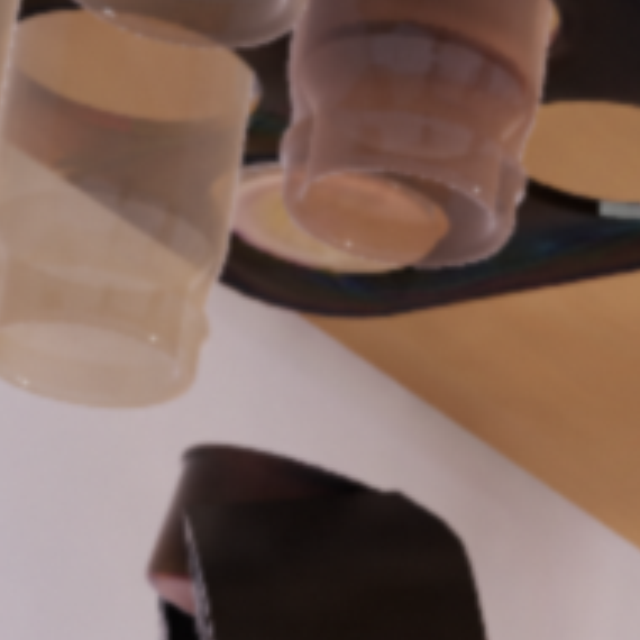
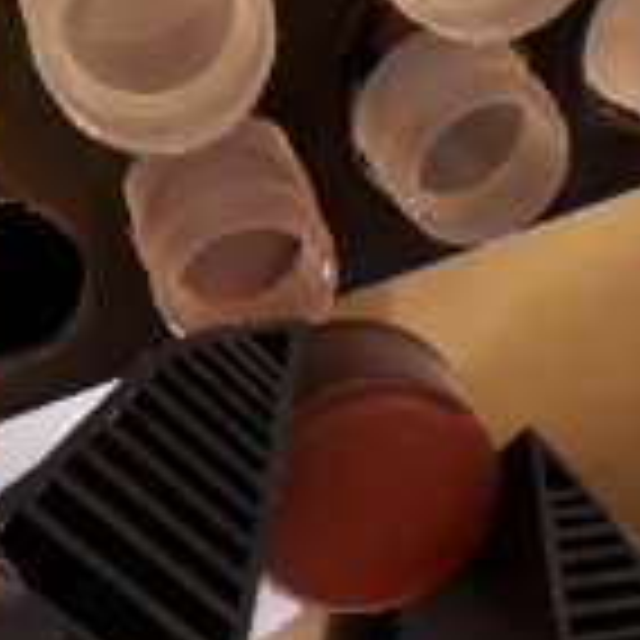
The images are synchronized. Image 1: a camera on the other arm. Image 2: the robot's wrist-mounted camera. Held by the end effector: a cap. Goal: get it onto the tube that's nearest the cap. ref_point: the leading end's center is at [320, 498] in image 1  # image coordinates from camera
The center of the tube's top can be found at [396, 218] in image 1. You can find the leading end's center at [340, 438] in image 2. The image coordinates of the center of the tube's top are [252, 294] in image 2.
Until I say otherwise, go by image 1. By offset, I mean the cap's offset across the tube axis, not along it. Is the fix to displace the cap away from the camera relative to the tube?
Yes
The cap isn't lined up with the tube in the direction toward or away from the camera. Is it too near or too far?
Too near
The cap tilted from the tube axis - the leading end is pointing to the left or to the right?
right
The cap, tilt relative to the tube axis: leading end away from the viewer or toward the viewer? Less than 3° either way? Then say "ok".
toward
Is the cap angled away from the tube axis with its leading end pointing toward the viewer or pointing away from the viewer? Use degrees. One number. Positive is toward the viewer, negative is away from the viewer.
10
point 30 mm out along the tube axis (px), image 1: [364, 462]
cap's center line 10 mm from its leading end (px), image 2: [357, 480]
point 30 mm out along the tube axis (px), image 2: [301, 430]
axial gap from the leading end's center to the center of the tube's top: 35.7 mm
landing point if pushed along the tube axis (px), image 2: [274, 273]
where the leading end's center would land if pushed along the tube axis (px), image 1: [360, 206]
